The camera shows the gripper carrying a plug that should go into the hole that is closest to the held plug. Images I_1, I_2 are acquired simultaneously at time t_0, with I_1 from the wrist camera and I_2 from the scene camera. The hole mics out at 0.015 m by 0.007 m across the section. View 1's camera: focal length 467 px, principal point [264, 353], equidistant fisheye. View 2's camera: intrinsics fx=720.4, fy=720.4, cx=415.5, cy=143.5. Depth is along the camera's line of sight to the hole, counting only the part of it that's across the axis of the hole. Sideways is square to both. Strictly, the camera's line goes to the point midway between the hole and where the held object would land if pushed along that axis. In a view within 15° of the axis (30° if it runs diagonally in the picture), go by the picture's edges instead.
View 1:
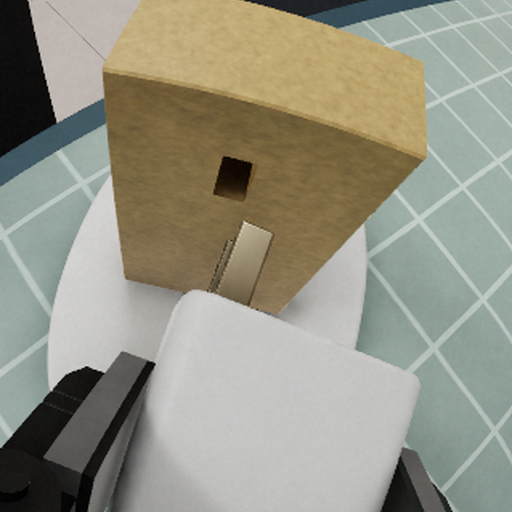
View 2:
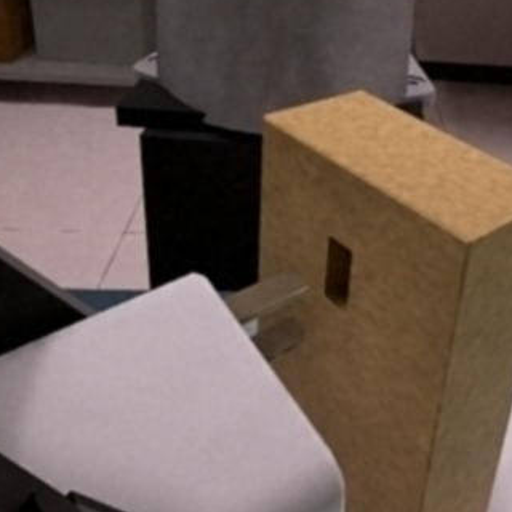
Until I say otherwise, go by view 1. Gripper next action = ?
Tilt the plug's rear end 8° to the right and 8° toward the viewer, pivoting on its leading end. Turn it 5° anticlockwise, as seen from its rear end. Shift the plug 0.0053 m to the left and 0.0019 m away from the viewer. Then guide it straight in.
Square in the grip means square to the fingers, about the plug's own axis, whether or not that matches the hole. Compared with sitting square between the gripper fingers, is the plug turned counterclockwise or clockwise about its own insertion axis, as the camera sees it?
Clockwise
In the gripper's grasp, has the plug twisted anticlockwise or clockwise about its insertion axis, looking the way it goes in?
Clockwise
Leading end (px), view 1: [249, 236]
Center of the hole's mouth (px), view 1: [234, 180]
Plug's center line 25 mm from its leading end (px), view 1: [203, 362]
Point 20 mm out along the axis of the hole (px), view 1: [213, 267]
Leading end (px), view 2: [302, 304]
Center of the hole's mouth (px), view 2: [337, 274]
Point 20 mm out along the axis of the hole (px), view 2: [253, 314]
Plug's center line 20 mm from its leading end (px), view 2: [197, 356]
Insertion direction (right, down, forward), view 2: [0.69, -0.24, 0.68]
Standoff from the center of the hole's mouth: 0.0131 m
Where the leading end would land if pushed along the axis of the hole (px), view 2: [355, 277]
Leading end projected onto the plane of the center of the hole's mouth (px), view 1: [261, 180]
